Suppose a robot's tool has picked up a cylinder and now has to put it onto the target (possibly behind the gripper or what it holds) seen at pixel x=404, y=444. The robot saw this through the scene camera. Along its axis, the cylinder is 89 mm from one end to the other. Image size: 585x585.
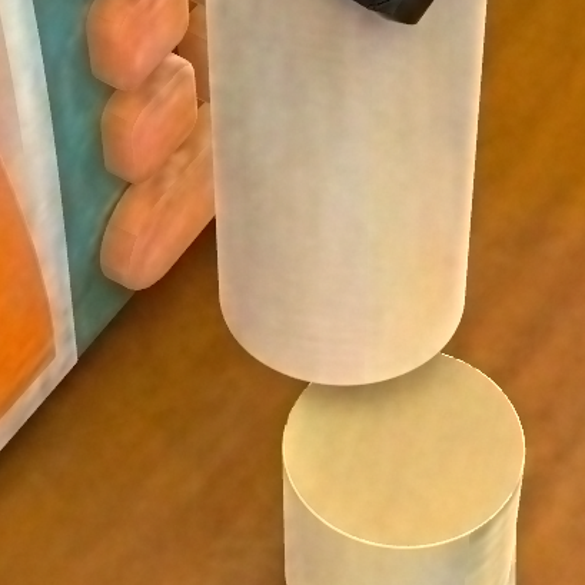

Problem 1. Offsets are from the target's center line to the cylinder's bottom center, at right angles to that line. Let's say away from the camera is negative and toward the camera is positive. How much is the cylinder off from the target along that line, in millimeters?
-16 mm

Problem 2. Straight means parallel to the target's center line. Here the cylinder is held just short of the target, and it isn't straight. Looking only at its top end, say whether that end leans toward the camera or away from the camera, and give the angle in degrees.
Away from the camera, 5°

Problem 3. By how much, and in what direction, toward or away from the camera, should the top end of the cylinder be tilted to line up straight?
5° toward the camera

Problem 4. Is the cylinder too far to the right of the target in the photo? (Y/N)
N

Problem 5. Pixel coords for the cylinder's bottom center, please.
[342, 295]

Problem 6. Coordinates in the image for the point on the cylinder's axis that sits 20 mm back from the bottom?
[344, 178]

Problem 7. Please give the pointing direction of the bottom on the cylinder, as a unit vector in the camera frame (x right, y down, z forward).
[-0.12, 0.64, 0.76]

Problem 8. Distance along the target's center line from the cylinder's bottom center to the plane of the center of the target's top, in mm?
8 mm

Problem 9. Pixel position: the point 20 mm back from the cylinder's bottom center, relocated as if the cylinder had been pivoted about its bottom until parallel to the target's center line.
[344, 189]

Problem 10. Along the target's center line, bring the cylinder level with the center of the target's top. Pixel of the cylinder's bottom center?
[342, 334]
